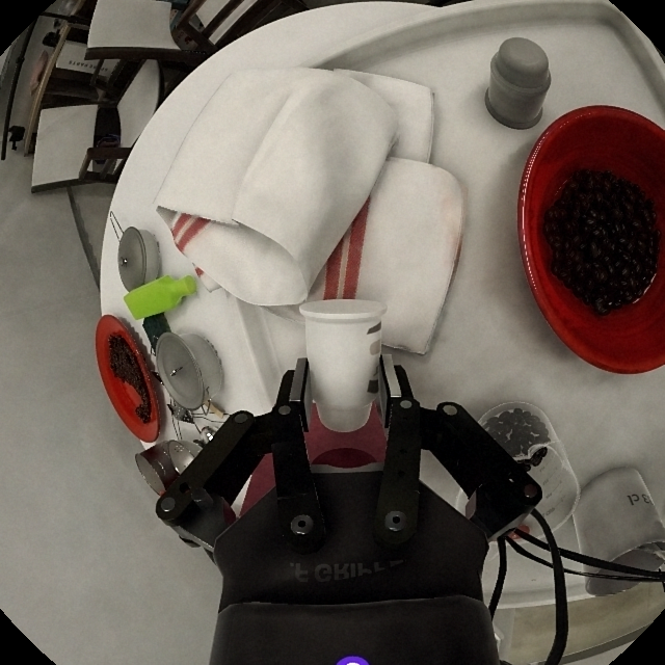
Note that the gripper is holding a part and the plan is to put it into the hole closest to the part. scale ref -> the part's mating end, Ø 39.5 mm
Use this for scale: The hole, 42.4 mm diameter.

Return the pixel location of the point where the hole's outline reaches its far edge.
[343, 447]
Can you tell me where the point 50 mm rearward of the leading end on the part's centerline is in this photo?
[343, 343]
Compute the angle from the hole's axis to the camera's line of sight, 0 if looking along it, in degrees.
49°
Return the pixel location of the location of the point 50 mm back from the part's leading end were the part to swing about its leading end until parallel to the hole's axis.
[341, 343]
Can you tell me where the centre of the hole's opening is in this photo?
[344, 467]
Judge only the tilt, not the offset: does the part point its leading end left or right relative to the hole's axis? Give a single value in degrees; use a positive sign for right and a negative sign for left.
-1
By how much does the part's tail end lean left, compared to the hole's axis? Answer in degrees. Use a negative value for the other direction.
-1
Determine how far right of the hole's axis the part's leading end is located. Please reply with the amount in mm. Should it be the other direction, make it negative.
+1
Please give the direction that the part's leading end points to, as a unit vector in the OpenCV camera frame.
[0.02, 0.97, 0.25]
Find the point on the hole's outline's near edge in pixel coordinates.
[344, 491]
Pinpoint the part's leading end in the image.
[344, 423]
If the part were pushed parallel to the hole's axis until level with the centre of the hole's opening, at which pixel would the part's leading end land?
[345, 457]
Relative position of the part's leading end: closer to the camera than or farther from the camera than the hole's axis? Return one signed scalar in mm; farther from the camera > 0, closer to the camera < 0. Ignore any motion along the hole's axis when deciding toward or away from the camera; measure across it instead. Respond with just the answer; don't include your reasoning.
+11
